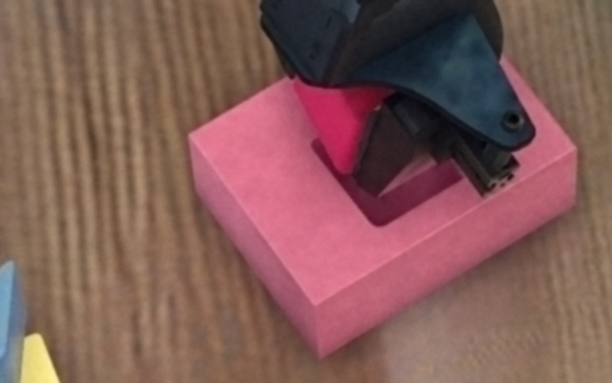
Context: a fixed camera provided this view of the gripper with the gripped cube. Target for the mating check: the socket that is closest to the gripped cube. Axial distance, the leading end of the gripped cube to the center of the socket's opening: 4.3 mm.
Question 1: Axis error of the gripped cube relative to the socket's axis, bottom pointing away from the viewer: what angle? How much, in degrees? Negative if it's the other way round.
+2
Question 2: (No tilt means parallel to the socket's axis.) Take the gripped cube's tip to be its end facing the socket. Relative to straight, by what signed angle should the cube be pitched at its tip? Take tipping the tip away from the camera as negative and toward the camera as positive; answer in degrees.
+2°
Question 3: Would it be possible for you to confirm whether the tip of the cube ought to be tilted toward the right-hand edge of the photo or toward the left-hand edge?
It ought to be tilted toward the right-hand edge.
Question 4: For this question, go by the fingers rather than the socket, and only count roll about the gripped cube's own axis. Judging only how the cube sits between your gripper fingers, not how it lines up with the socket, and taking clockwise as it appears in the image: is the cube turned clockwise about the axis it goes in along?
Yes
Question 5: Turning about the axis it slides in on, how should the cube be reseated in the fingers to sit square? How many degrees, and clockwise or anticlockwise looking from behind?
10 degrees anticlockwise
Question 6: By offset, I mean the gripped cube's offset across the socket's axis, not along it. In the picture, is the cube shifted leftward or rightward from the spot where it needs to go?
It's shifted leftward.
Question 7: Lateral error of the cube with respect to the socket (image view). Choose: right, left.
Left
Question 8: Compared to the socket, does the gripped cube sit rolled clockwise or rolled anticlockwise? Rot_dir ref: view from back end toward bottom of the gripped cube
Clockwise
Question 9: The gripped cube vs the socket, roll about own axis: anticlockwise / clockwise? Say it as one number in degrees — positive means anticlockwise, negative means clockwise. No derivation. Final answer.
-7
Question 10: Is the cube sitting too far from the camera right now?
Yes
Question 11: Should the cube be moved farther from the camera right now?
No
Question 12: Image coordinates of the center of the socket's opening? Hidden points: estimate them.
[393, 155]
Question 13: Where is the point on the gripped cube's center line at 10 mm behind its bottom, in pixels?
[372, 95]
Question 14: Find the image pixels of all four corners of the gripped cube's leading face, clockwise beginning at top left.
[290, 84], [392, 48], [441, 141], [338, 179]
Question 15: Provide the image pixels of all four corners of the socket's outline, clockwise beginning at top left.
[308, 143], [412, 81], [479, 168], [374, 231]
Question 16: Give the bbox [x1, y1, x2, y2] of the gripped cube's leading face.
[290, 48, 441, 179]
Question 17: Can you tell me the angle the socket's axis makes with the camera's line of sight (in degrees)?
28
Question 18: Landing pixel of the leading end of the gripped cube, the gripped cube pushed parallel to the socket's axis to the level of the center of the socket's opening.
[366, 121]
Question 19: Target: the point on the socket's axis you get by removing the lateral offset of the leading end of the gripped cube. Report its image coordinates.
[393, 148]
